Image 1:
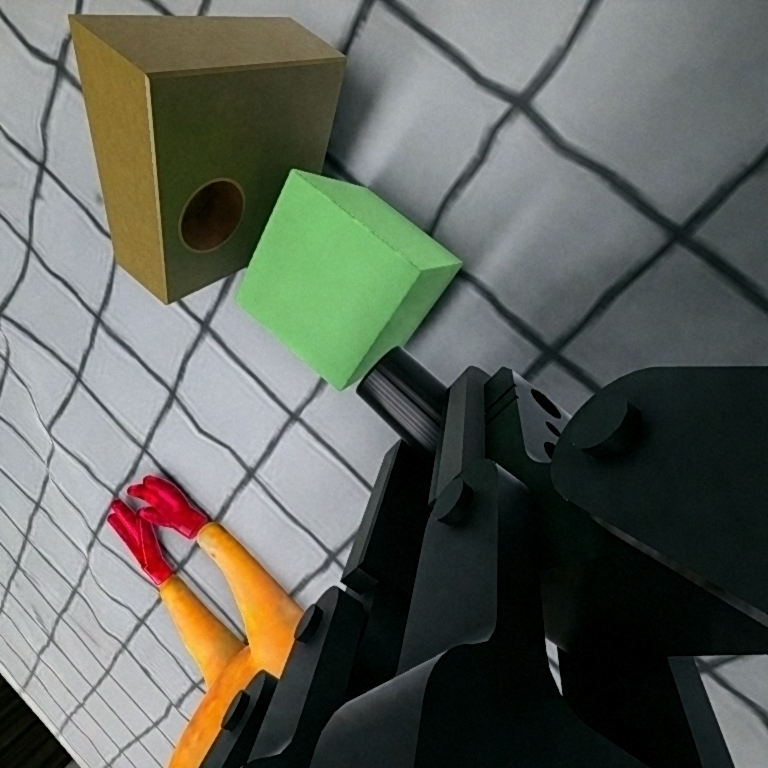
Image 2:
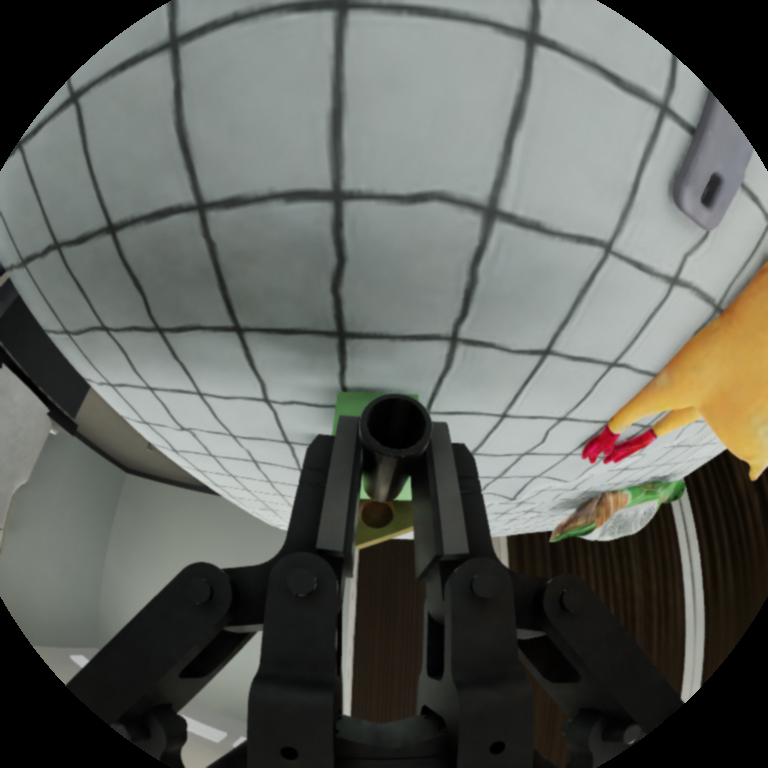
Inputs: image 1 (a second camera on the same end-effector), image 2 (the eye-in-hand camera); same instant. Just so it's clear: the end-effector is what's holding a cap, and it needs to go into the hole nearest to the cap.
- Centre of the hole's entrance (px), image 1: (213, 217)
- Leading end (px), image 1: (376, 368)
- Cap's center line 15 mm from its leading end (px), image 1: (429, 416)
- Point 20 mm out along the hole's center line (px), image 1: (279, 270)
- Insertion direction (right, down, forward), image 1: [-0.77, -0.63, 0.13]
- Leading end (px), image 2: (382, 483)
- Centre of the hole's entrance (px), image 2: (376, 512)
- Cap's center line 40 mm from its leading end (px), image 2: (394, 429)
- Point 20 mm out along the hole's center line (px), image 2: (375, 502)
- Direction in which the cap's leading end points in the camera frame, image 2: [-0.07, 0.60, 0.80]
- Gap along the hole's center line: 50 mm
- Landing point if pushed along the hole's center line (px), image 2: (383, 513)
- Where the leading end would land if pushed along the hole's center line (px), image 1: (207, 230)
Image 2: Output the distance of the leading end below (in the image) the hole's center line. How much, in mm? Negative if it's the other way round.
1
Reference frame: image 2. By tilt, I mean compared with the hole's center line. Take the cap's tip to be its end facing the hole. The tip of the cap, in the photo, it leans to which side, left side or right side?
left
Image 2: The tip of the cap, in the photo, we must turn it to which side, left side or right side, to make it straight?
right
